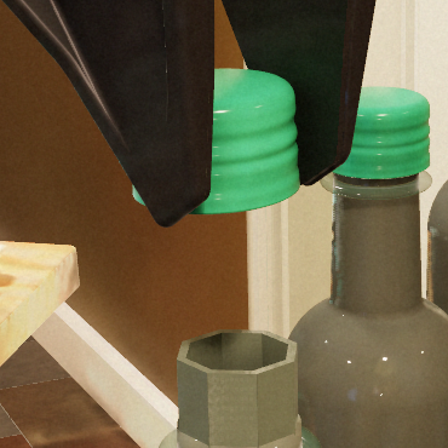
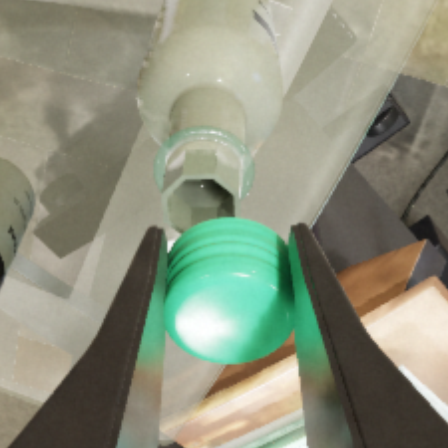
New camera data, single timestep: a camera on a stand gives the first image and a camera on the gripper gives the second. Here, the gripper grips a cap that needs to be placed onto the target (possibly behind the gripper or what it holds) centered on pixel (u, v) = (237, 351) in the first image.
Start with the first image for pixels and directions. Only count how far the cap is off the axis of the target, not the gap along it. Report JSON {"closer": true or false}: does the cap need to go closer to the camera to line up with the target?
{"closer": false}

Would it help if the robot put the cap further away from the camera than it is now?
Yes

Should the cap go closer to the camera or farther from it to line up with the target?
Farther

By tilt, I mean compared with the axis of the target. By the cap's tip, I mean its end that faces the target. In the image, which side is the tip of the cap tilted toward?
Right

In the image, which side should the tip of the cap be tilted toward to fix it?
Left

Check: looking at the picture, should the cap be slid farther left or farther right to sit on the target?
Farther right

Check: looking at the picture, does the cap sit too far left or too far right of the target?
Too far left
